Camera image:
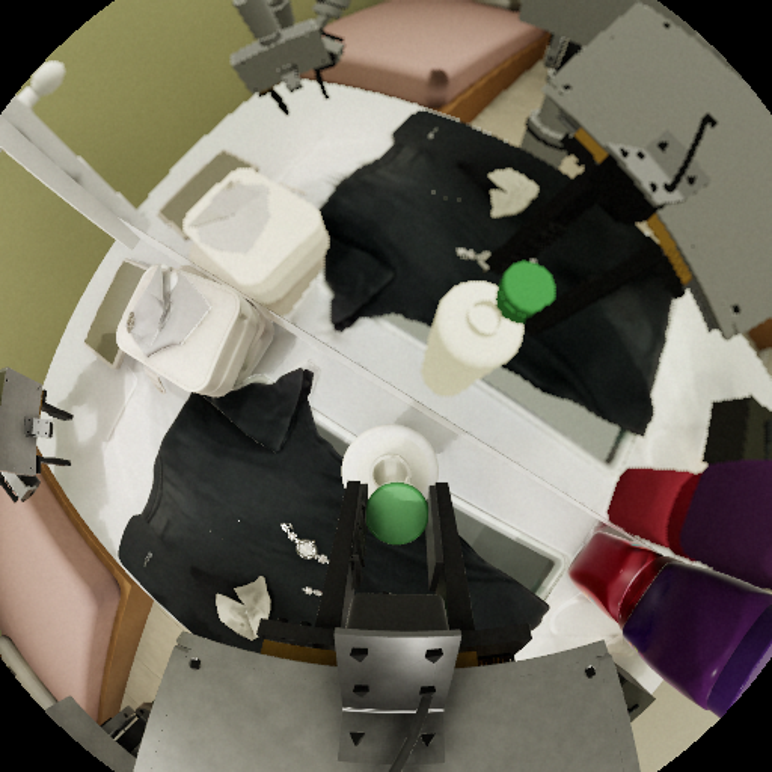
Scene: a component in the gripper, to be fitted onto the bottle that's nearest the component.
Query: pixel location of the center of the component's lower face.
(396, 508)
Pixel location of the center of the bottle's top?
(389, 475)
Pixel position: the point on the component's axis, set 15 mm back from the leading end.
(396, 511)
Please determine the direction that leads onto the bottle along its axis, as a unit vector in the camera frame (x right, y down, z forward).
[0.03, 0.14, 0.99]
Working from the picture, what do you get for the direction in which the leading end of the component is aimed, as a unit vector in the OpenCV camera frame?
[0.03, 0.25, 0.97]
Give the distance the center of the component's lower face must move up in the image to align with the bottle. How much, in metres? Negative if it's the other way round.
0.0163
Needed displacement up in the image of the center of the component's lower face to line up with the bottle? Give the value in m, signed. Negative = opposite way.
0.0163
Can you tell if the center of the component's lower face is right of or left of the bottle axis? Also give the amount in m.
0.0044 m right
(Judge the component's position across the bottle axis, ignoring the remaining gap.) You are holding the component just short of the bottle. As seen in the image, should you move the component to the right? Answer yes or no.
No
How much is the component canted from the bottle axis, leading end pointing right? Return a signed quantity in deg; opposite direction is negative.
0
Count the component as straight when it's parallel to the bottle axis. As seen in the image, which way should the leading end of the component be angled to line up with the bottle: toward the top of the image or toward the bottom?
top
